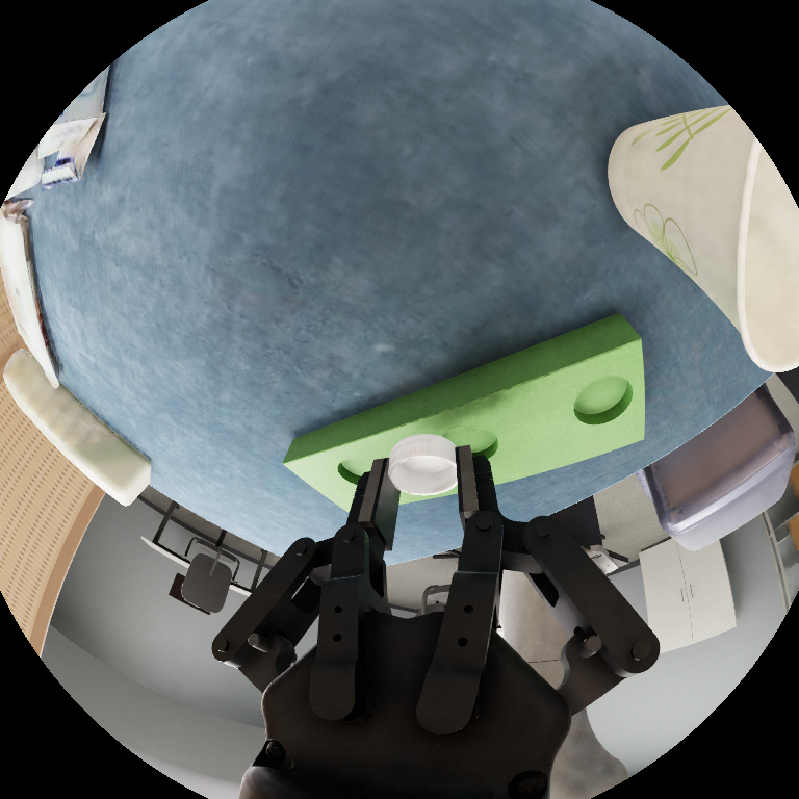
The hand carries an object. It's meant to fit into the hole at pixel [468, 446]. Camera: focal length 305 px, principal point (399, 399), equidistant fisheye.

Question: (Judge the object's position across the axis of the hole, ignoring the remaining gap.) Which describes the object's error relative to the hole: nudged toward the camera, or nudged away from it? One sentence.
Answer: It's nudged toward the camera.

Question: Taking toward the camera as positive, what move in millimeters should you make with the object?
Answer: -18.3 mm

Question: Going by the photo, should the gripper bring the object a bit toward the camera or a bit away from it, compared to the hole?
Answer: A bit away from the camera, 18.3 mm.

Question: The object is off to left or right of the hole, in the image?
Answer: Left

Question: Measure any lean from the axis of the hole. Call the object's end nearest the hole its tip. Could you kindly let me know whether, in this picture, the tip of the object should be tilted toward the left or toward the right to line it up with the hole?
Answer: The tip should be tilted toward the right.
